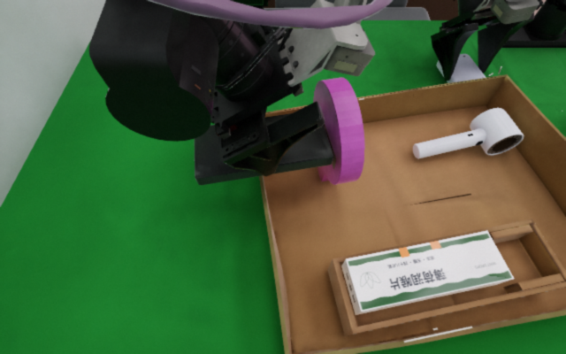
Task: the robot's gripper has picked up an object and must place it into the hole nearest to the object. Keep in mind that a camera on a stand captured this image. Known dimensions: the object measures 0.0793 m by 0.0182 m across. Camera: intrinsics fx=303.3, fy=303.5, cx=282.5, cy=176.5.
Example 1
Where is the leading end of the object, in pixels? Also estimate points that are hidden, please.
(325,135)
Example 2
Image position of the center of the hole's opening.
(325,134)
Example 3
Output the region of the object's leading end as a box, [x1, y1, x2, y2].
[318, 109, 334, 164]
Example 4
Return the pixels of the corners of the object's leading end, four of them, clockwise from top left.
(319,109), (334,156), (332,164), (318,118)
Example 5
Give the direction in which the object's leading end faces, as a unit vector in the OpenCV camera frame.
[0.99, -0.16, 0.07]
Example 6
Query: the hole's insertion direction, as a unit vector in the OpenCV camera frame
[0.98, -0.17, 0.07]
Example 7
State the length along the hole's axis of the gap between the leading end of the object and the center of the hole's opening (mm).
3.2 mm
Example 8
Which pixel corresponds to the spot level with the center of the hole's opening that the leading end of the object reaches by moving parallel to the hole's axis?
(328,135)
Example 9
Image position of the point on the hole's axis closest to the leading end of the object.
(322,134)
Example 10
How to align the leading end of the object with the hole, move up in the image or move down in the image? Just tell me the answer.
up
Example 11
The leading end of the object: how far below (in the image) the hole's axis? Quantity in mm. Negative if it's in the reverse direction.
2.5
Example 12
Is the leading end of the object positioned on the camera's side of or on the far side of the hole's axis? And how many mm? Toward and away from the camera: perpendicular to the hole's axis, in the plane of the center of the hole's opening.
Hard to tell from this view: somewhere between 35.0 mm to the camera's side and 12.0 mm to the camera's side. A closer look or another angle would help.
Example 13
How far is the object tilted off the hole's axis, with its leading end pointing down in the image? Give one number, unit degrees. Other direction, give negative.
1
